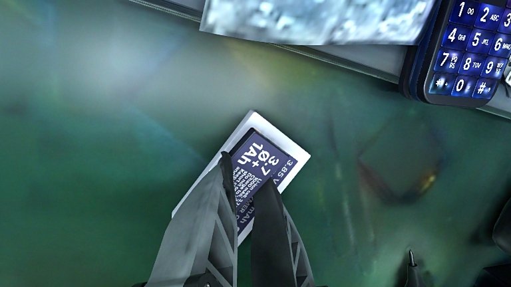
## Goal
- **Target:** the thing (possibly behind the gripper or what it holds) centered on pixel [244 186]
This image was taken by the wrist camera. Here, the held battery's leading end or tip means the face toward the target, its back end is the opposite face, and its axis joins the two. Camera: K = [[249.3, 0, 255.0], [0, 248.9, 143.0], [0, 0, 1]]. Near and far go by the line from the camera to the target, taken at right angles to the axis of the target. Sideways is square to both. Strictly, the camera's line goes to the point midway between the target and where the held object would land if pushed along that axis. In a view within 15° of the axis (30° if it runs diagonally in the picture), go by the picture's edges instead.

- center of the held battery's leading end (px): [239, 172]
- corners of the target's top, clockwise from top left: [254, 110], [312, 156], [236, 250], [170, 220]
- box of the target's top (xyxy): [170, 110, 312, 250]
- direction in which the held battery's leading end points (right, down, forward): [-0.40, -0.52, 0.76]
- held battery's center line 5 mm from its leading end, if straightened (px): [241, 176]
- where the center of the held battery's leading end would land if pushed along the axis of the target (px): [235, 165]

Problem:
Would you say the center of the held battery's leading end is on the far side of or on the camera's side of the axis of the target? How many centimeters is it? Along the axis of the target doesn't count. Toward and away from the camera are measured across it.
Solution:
camera's side, 1.65 cm

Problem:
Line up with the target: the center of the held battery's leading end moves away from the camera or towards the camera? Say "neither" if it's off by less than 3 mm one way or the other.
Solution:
away

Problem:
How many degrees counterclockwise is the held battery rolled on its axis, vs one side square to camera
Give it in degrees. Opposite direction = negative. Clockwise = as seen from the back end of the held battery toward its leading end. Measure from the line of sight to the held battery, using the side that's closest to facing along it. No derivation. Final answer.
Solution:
24

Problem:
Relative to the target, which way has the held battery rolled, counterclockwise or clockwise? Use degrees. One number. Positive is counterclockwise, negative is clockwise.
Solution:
-1

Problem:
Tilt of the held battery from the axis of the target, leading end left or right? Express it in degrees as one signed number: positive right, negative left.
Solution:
-1

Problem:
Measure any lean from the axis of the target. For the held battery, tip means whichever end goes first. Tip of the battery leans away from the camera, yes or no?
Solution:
No
